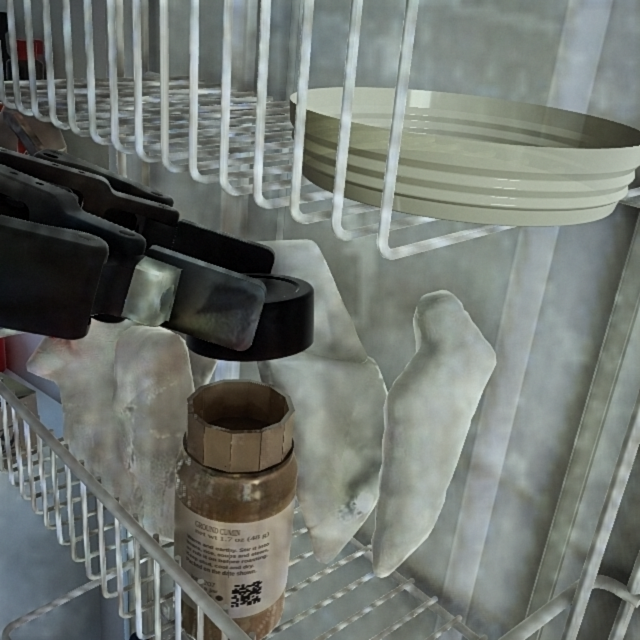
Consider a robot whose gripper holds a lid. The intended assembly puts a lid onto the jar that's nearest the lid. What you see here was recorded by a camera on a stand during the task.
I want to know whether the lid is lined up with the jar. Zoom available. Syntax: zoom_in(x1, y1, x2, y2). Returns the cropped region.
zoom_in(160, 290, 350, 480)
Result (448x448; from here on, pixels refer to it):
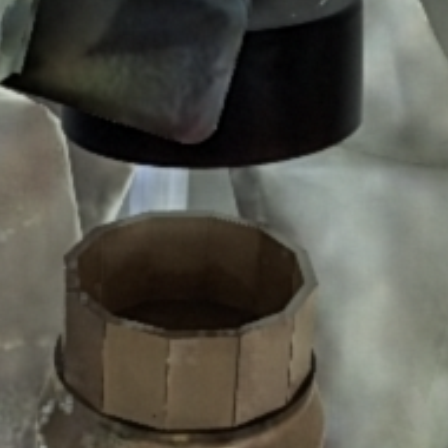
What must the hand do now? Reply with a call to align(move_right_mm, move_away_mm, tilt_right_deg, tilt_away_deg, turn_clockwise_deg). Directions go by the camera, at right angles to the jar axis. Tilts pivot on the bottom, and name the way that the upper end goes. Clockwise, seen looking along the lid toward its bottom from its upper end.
align(-1.8, 1.0, 5, -7, 0)
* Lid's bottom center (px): [212, 117]
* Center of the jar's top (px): [191, 268]
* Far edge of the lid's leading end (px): [216, 72]
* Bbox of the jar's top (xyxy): [64, 208, 316, 337]
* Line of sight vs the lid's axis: 72 degrees
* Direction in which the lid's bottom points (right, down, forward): [0.00, 0.96, 0.29]
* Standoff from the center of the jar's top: 26.5 mm
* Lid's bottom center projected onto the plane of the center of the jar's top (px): [202, 272]
